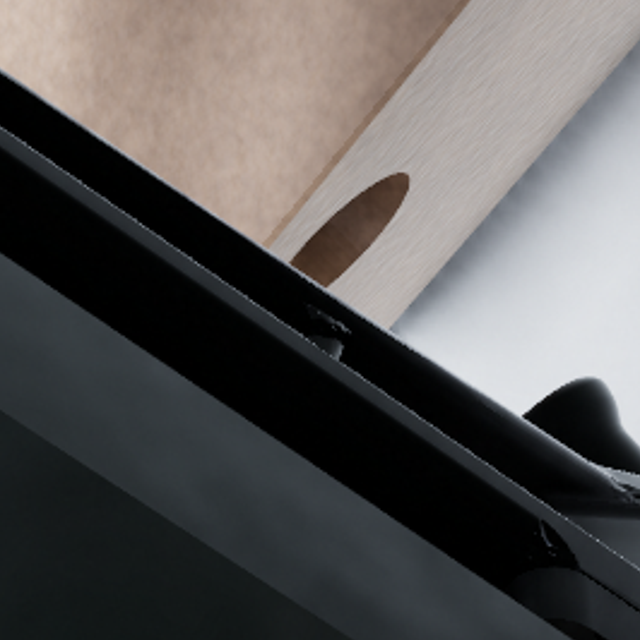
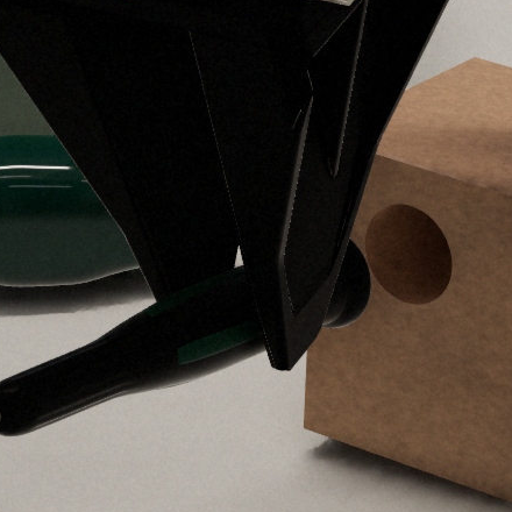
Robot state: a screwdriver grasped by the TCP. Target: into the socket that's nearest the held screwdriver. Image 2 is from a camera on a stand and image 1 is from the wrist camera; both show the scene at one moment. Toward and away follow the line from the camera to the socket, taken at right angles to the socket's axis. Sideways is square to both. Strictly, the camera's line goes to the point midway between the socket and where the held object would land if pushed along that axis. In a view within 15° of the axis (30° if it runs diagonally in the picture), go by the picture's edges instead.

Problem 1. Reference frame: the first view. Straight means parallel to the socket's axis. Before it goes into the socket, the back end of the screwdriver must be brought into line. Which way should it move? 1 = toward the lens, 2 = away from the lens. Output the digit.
2

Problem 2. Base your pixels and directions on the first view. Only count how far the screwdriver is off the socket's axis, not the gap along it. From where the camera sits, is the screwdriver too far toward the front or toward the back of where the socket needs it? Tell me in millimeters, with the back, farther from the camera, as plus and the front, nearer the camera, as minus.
-5.6 mm

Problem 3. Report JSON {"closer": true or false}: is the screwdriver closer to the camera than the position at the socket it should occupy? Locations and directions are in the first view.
{"closer": true}

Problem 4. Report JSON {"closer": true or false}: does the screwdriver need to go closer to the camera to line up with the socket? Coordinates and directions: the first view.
{"closer": false}
